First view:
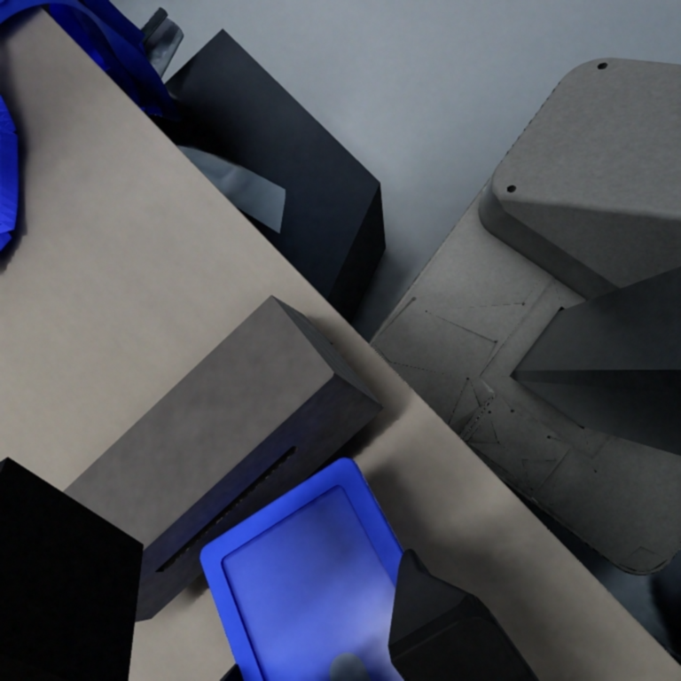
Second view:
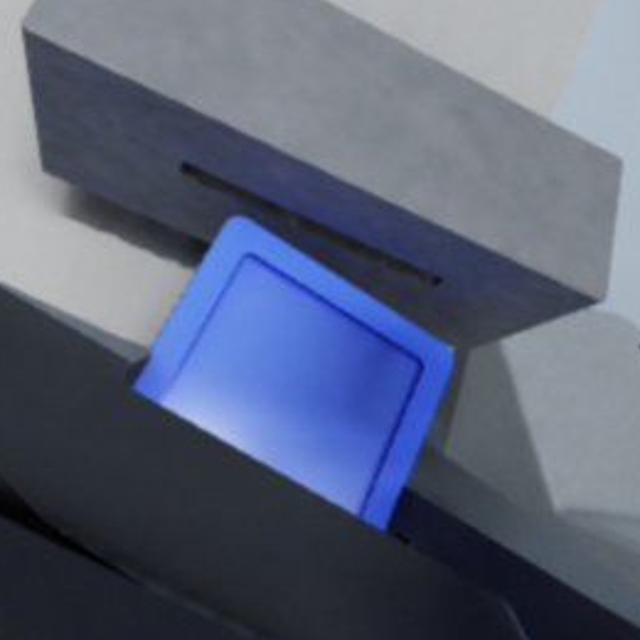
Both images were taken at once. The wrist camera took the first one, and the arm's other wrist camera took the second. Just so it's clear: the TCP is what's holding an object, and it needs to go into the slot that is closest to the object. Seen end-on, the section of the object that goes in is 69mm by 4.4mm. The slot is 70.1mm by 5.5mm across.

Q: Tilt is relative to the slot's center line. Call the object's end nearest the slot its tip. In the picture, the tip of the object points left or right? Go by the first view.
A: right

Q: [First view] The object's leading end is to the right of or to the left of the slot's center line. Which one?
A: right

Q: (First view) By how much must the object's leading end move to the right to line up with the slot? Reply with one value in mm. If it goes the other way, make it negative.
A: -15

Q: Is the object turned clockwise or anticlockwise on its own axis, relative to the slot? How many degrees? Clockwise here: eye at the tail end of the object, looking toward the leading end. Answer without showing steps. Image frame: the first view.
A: clockwise, 1 degree

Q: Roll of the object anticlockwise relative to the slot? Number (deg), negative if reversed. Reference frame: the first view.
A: -1

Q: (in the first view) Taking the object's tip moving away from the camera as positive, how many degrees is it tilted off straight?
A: -6°

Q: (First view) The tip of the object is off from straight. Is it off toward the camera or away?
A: toward

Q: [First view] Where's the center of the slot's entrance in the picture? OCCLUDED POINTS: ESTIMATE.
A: [227, 509]

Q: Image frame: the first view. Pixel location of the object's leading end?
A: [273, 502]

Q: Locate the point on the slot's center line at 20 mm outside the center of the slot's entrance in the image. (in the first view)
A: [253, 557]

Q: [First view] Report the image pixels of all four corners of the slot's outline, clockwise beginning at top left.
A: [154, 572], [293, 445], [300, 447], [164, 571]

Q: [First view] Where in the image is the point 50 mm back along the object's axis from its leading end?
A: [334, 643]

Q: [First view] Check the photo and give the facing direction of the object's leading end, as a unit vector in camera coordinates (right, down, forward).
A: [-0.46, -0.77, 0.45]

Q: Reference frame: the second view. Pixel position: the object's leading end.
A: [347, 285]

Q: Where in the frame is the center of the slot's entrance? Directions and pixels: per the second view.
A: [315, 228]

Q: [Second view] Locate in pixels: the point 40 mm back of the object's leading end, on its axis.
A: [278, 423]

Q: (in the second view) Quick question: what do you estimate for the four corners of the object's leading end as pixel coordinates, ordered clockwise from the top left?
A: [237, 210], [456, 349], [446, 352], [233, 217]

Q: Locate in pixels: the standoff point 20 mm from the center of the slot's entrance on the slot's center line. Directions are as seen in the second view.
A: [293, 300]

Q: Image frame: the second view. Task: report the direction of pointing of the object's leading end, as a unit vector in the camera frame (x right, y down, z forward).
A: [0.44, -0.84, 0.30]

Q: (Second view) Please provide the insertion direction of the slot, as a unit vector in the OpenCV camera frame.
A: [0.30, -0.90, 0.31]

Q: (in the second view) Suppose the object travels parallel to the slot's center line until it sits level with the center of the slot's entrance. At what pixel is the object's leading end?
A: [354, 260]

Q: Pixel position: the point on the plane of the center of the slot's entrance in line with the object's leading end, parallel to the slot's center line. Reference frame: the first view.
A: [263, 486]

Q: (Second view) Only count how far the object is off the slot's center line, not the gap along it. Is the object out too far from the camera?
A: Yes
